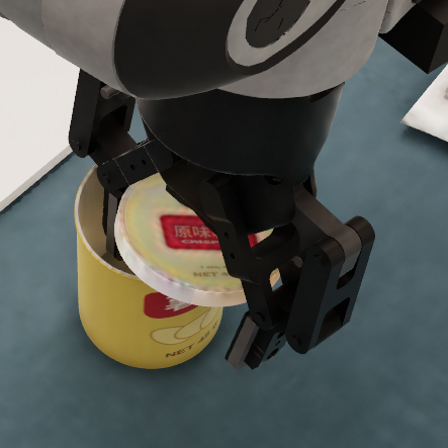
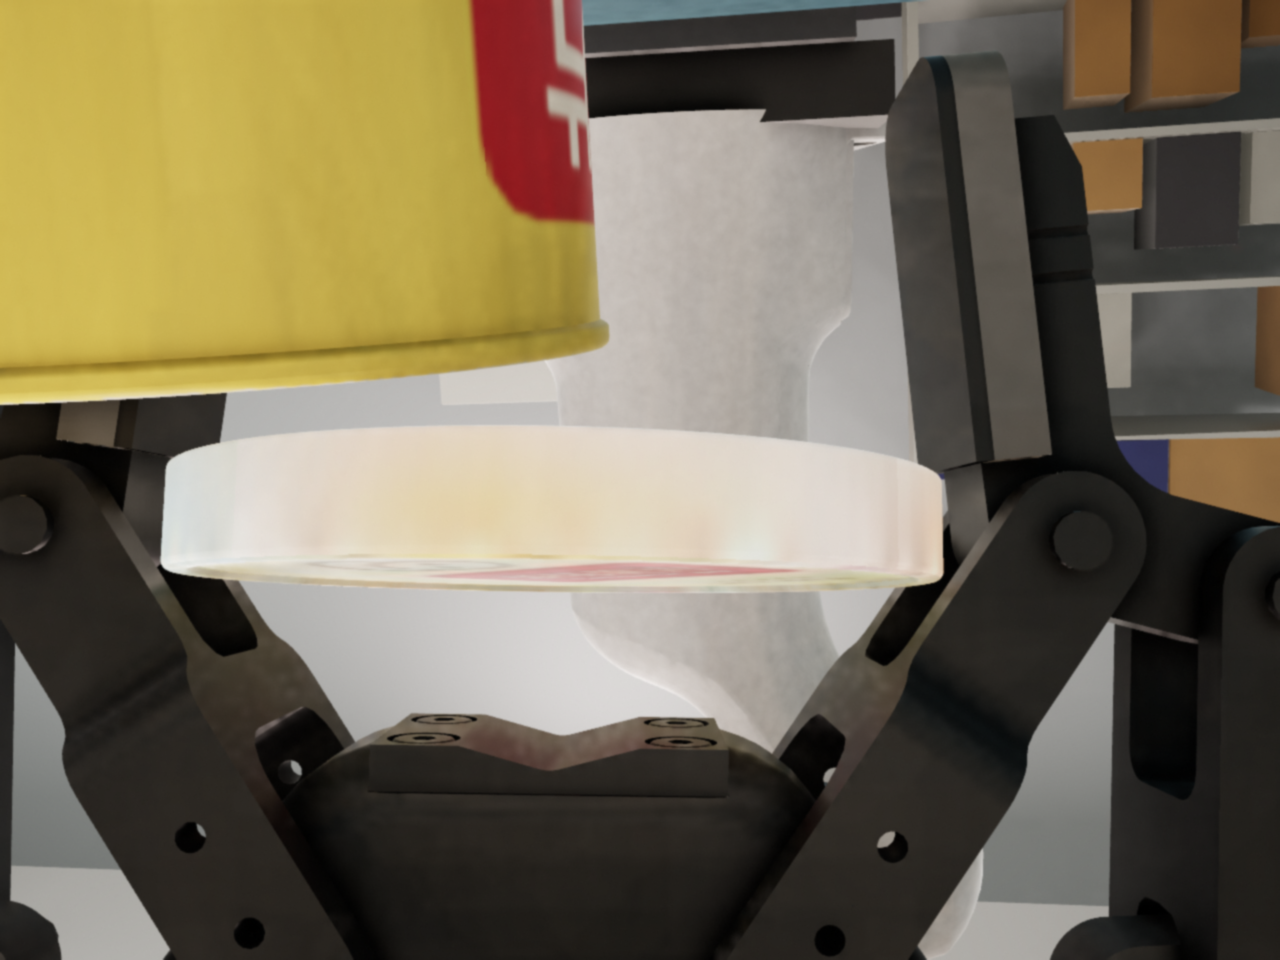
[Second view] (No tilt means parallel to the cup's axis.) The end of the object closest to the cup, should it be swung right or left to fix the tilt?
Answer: It should be swung left.
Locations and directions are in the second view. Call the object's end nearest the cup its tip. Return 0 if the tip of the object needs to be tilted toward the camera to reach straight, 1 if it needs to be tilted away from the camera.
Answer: 0
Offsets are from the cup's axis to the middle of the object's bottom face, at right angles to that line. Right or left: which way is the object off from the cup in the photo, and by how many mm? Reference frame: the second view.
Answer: Right, 27.9 mm
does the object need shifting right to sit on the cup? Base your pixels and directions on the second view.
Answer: no
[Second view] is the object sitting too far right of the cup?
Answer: yes
